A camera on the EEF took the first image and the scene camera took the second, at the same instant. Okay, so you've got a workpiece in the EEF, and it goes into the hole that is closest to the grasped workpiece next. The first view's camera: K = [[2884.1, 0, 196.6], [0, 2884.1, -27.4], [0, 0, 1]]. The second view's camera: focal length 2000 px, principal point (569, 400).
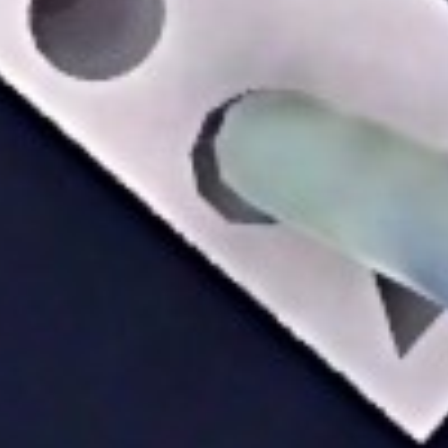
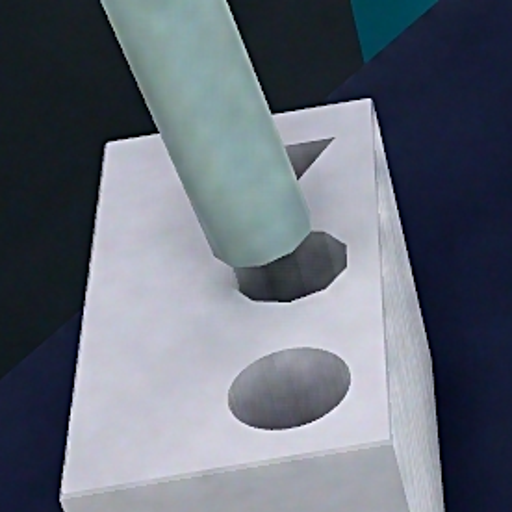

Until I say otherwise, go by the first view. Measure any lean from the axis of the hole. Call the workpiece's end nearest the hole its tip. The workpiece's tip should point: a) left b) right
b
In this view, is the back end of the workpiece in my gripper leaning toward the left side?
No
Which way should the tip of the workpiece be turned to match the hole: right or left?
Right
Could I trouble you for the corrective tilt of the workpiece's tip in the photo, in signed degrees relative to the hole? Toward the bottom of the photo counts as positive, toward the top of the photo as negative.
-4°
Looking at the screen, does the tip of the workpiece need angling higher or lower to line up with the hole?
Higher
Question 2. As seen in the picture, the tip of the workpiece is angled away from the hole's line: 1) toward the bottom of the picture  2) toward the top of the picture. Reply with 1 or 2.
1
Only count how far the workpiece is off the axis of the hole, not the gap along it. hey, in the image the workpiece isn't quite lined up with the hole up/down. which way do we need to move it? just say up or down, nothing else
down
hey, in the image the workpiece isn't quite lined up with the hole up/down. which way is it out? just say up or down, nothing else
up
